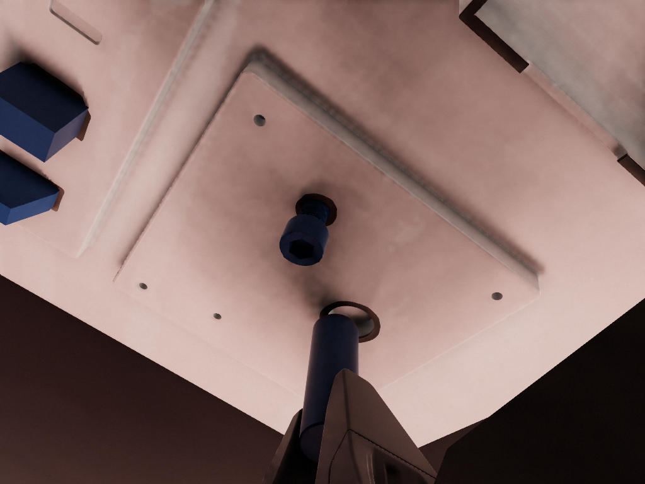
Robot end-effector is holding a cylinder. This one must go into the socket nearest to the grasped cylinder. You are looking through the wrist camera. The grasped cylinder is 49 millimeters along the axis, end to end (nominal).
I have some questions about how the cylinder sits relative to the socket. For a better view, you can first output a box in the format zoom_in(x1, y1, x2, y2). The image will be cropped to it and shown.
zoom_in(260, 260, 430, 430)
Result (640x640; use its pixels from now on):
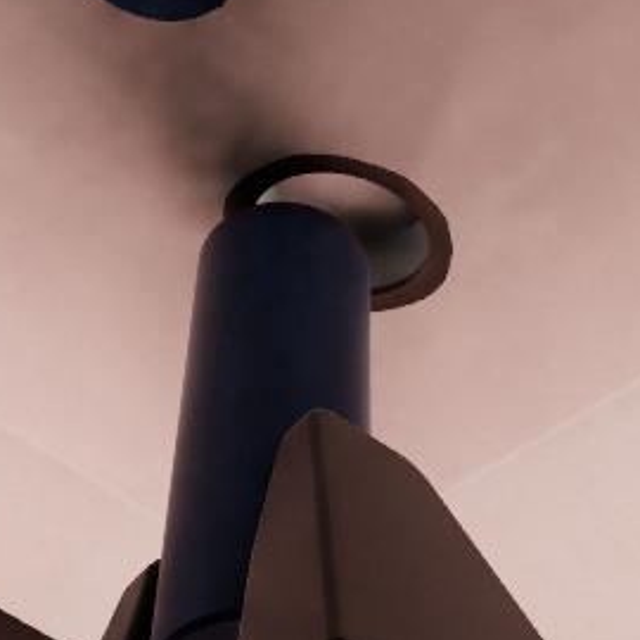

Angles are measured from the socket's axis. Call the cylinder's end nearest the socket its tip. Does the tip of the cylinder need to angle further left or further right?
Further right

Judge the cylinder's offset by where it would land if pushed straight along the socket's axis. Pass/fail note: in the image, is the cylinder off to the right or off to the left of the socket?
Off to the left

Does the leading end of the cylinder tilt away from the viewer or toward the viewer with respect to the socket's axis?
Away

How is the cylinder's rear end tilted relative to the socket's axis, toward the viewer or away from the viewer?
Toward
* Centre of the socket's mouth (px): (339, 236)
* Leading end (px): (283, 270)
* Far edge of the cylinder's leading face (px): (270, 337)
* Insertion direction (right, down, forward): [0.21, -0.63, 0.75]
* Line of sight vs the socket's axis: 49°
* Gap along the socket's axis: 5.4 mm
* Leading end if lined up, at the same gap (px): (329, 279)
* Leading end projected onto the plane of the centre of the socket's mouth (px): (294, 227)
